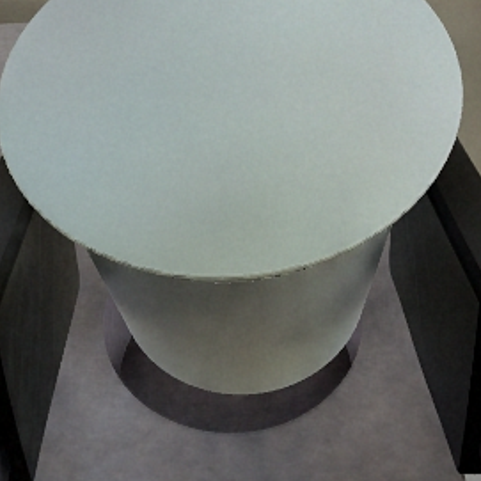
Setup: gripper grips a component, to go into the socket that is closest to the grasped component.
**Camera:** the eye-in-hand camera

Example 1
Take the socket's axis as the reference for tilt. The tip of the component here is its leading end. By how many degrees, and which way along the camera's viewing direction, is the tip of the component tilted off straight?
6° away from the camera
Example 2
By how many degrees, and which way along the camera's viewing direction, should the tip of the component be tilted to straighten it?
6° toward the camera
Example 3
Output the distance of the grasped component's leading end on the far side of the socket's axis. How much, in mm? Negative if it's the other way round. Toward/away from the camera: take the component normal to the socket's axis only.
0
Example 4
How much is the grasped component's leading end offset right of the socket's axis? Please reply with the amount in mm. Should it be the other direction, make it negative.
2
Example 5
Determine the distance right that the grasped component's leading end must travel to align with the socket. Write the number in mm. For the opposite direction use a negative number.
-2
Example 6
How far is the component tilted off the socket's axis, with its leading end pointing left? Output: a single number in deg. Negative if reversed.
-1
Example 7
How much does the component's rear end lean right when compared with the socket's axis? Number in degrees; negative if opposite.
-1
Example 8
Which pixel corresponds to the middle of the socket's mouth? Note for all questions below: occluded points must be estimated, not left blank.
(231, 312)
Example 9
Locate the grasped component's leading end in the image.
(241, 279)
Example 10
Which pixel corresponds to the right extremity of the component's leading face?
(365, 272)
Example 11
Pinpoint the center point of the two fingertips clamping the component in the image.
(231, 197)
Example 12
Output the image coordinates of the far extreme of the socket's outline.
(227, 213)
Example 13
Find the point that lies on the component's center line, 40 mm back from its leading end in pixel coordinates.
(227, 104)
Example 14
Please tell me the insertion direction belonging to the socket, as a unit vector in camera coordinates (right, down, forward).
[0.05, 0.64, 0.77]
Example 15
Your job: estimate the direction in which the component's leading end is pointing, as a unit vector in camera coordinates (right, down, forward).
[0.07, 0.56, 0.83]
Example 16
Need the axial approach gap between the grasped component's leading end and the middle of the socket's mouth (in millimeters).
9 mm
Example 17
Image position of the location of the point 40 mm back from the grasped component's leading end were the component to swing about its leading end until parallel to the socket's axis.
(233, 79)
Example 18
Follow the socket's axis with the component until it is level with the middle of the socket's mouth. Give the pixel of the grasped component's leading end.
(243, 311)
